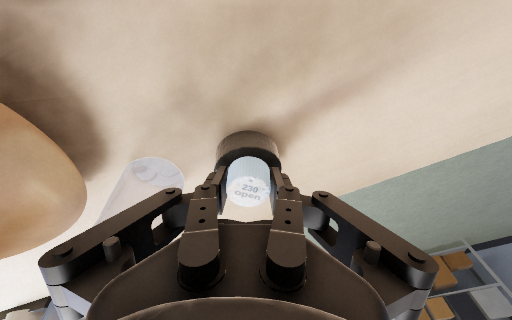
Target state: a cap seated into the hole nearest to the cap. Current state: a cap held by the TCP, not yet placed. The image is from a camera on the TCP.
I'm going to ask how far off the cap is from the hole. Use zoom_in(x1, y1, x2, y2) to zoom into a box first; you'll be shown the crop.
zoom_in(210, 130, 310, 230)
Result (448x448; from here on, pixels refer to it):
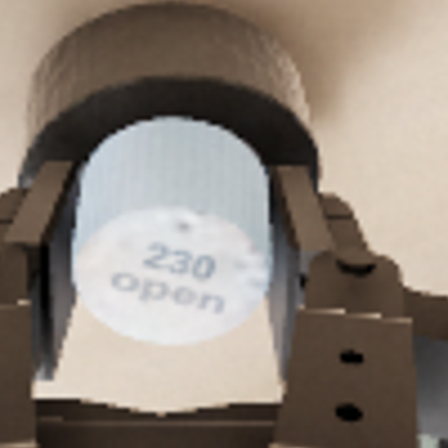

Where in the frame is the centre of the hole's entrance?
(172, 192)

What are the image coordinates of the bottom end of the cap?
(175, 191)

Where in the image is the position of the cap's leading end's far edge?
(180, 259)

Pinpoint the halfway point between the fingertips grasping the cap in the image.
(173, 227)

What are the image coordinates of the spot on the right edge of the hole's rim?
(267, 183)

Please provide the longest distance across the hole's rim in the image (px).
193

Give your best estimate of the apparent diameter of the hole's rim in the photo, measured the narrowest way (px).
130

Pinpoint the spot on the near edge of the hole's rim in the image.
(165, 122)

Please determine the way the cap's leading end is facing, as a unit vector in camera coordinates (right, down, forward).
[0.00, -0.59, 0.81]

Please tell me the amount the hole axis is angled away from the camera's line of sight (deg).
47

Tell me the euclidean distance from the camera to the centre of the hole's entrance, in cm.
16.6 cm

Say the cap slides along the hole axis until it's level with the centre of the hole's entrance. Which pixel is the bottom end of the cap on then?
(173, 177)

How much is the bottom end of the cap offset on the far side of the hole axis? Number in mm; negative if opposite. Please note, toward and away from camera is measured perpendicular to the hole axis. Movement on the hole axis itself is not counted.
-4.2

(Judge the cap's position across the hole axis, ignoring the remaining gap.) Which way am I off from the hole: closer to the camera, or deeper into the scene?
Closer to the camera.

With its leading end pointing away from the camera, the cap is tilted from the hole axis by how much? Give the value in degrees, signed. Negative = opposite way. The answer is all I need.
8

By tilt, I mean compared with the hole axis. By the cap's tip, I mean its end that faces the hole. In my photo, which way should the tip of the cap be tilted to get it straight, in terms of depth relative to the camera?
Toward the camera

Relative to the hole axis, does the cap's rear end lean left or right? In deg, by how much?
5° left

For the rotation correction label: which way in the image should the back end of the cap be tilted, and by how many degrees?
Right, 5°
